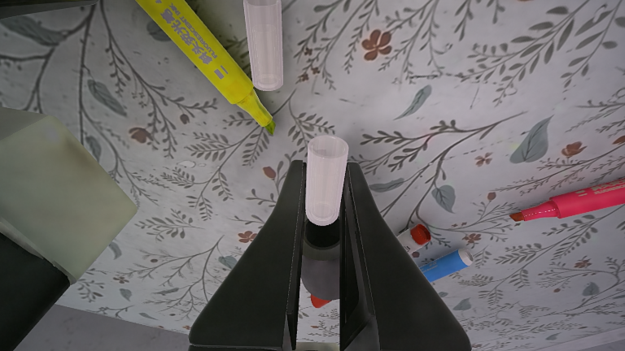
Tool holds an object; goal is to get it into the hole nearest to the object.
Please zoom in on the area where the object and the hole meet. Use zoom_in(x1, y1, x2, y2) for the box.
zoom_in(240, 140, 380, 280)
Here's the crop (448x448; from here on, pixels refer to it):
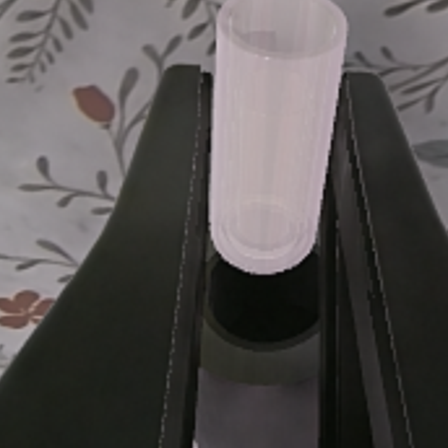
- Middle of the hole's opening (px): (268,288)
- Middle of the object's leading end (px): (262,234)
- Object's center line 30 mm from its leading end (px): (278,64)
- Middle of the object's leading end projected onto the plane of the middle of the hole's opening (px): (269,286)
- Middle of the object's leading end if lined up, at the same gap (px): (261,235)
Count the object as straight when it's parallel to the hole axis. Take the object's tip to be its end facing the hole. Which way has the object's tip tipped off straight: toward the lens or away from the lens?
Toward the lens, by 4°.
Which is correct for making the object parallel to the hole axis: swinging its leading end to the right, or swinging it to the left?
Right
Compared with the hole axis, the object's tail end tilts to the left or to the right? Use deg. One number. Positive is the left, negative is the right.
-9
